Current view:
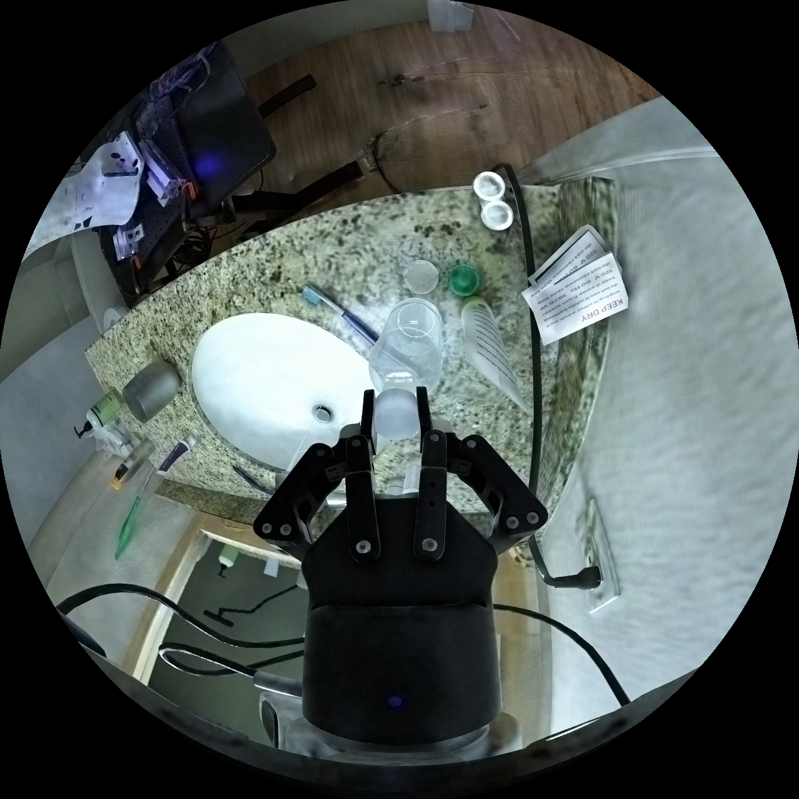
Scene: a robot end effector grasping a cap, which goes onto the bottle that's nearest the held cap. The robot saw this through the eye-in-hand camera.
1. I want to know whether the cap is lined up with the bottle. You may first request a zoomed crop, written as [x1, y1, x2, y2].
[340, 350, 440, 450]
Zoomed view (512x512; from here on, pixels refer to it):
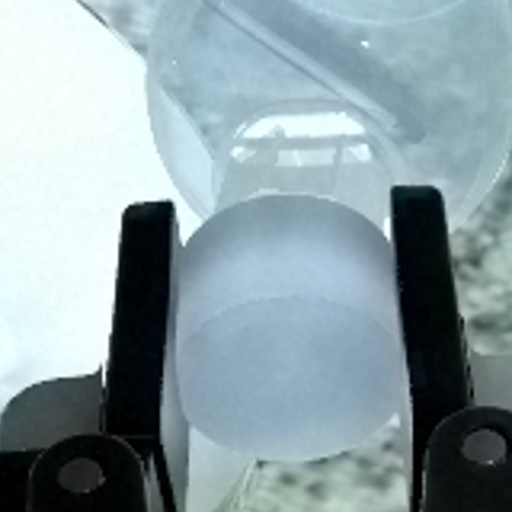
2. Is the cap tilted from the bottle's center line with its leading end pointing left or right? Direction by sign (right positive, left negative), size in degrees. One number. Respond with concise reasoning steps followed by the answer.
Leading end at [287, 283]
10 mm back along its center line: [288, 337]
If it were straight, that would be at [275, 332]
The difference has a component of 14.4 px right
At about 8.23 px/mm, that's 14.4 / 8.23 = 1.7 mm
Its rear end leans asin(1.7 / 10) = 10° that way, so its leading end points left
Answer: -10
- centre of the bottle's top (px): [292, 263]
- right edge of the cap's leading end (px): [398, 297]
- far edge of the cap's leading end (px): [266, 363]
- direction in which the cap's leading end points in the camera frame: [-0.03, -0.64, 0.77]
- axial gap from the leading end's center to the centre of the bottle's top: 4.3 mm
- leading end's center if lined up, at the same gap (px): [287, 283]
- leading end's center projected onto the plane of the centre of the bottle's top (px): [292, 263]
